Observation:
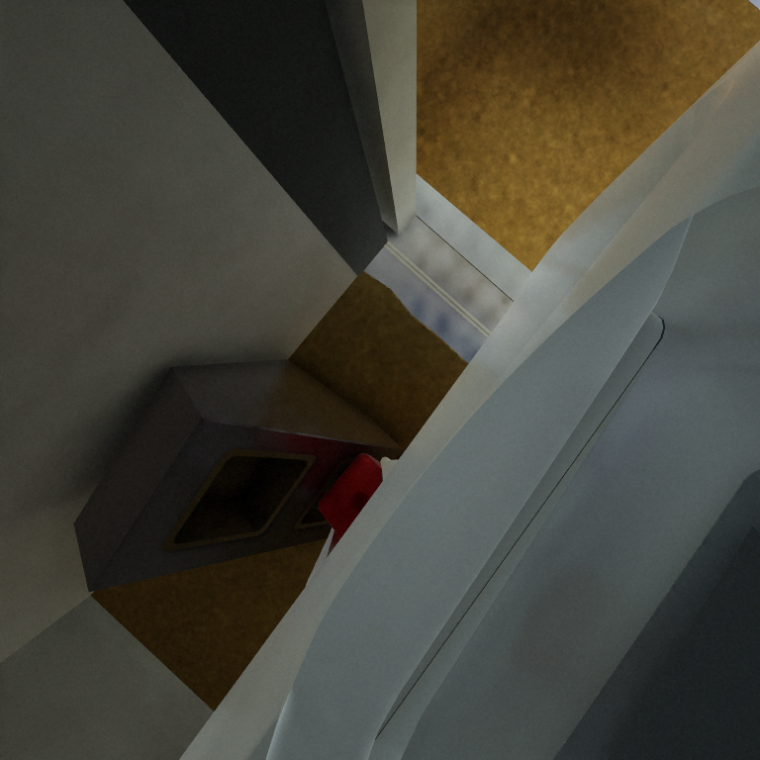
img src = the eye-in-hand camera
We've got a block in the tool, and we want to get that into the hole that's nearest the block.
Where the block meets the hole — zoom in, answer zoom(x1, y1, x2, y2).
zoom(260, 400, 420, 560)
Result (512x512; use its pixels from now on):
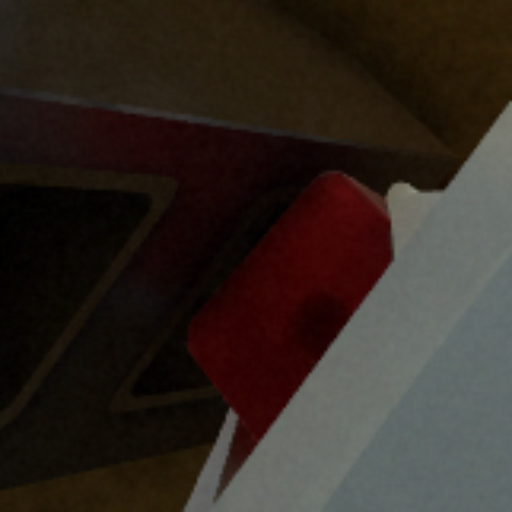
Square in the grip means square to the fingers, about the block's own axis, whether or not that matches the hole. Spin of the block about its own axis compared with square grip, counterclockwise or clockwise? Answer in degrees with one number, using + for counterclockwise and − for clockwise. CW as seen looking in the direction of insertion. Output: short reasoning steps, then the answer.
Across its leading end, its midline runs from (229, 349) to (369, 188)
Square in the fingers, that would run from (235, 350) to (364, 185)
So it's rolled about 6° clockwise
So: -6
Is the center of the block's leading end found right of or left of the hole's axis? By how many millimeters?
Right, 6.4 mm
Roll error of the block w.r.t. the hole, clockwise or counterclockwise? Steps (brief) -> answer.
Across its leading end, its midline runs from (229, 349) to (369, 188)
Matched to the hole, that would run from (243, 350) to (357, 184)
So it's rolled about 13° clockwise
So: Clockwise
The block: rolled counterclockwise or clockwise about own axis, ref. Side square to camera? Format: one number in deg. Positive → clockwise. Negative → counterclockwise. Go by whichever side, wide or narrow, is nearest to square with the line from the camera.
-12
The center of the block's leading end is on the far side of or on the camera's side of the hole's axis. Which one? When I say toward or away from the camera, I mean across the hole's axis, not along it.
Camera's side
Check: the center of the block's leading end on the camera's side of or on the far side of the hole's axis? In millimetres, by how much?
Camera's side, 11.8 mm
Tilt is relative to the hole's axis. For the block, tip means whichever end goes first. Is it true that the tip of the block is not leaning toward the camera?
Yes
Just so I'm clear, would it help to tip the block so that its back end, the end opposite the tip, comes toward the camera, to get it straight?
No
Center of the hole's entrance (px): (270, 297)
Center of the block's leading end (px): (300, 267)
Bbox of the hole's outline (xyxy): [122, 200, 398, 400]
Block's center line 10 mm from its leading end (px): (339, 312)
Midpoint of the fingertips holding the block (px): (367, 321)
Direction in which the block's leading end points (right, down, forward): [-0.64, -0.50, 0.59]
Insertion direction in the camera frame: [-0.64, -0.54, 0.54]
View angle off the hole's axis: 66°
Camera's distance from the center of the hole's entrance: 19.6 cm
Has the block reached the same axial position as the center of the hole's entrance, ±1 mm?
No
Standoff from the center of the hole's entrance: 5.0 mm
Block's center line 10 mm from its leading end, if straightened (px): (339, 313)
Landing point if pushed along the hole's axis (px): (281, 246)
